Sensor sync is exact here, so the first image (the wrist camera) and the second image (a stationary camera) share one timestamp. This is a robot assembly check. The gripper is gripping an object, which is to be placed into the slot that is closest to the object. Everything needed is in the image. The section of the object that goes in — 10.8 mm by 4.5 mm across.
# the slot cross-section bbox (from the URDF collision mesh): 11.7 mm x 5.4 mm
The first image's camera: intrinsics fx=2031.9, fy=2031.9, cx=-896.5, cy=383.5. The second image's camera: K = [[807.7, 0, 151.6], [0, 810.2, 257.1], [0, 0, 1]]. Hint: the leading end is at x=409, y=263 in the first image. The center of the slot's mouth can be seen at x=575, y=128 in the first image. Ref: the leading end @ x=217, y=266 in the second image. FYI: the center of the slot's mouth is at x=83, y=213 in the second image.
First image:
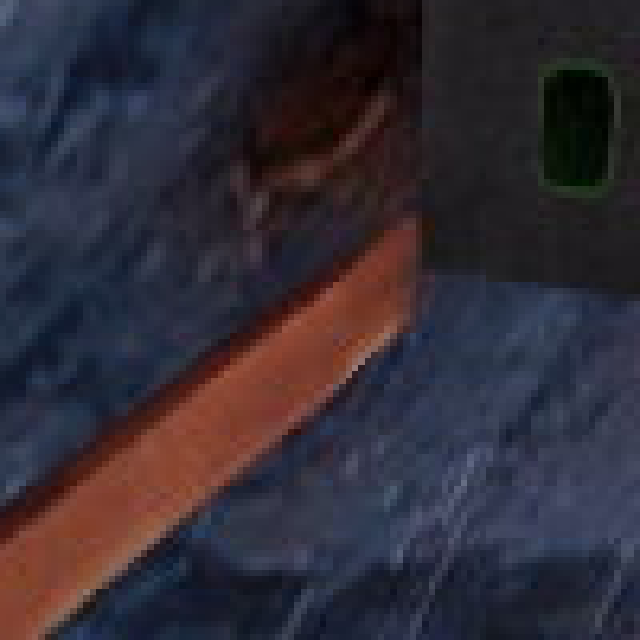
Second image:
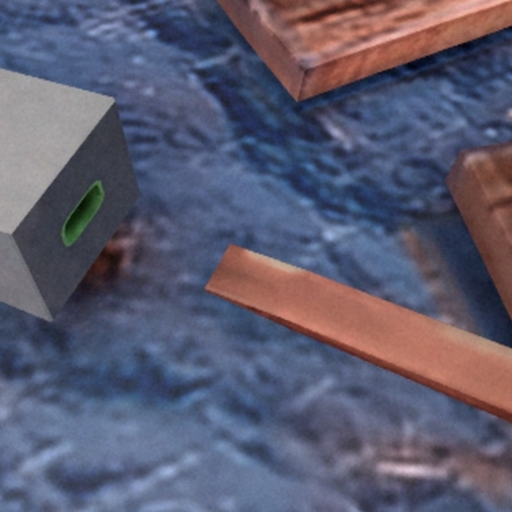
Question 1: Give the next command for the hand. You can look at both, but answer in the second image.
Swing the object's rear end 3.8° up in the image and 7.4° towards the camera, pivoting on its leading end. Move the object 1.3 mm up in the image and 3.3 mm towards the camera. Then guide it straight in.
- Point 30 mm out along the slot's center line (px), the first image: x=438, y=282
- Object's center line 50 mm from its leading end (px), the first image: x=33, y=551
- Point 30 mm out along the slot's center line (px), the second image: x=232, y=263
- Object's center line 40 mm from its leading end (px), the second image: x=449, y=363
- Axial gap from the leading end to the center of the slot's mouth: 26.4 mm
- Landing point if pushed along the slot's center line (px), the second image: x=89, y=223
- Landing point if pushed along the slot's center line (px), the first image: x=531, y=132
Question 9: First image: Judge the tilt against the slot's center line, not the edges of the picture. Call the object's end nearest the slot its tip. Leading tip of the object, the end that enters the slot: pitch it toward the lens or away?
Away
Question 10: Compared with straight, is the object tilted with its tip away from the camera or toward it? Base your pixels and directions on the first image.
It's tilted with its tip toward the camera.
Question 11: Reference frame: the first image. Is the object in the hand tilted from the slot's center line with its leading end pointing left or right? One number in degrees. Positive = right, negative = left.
6.6
